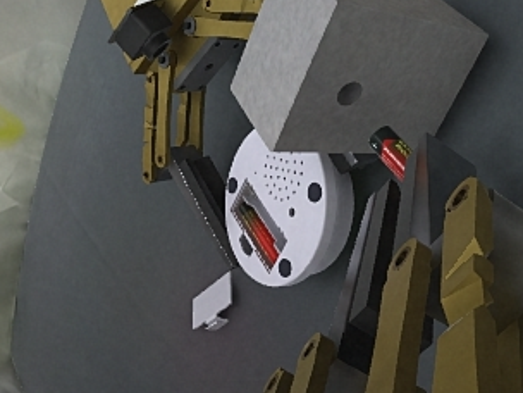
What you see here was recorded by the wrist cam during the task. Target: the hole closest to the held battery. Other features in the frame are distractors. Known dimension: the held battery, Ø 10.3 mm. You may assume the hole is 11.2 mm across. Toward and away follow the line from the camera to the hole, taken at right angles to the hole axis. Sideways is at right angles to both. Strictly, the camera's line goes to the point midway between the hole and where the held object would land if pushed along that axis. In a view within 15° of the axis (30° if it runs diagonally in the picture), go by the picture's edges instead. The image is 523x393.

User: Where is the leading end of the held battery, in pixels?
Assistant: [377, 133]
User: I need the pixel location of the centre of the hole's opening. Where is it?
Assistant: [349, 94]
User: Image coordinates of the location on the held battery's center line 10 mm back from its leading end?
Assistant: [394, 152]
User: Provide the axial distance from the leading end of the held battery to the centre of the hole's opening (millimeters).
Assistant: 20.1 mm
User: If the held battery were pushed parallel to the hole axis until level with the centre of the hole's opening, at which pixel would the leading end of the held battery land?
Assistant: [349, 102]
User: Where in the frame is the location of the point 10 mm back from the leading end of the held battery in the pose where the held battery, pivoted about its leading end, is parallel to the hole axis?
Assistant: [392, 150]
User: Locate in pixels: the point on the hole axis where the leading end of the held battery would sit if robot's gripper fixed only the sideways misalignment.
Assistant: [377, 124]
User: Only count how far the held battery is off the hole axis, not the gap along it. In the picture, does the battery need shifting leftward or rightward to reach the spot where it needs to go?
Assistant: It needs shifting rightward.
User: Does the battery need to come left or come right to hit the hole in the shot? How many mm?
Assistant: Right, 2.3 mm
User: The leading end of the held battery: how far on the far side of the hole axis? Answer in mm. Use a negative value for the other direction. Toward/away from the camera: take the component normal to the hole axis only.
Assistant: 3.8
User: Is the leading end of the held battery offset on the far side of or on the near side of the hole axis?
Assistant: Far side
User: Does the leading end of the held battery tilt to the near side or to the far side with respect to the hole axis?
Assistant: Near side
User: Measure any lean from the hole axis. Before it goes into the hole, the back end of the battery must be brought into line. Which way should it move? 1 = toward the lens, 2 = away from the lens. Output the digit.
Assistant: 1
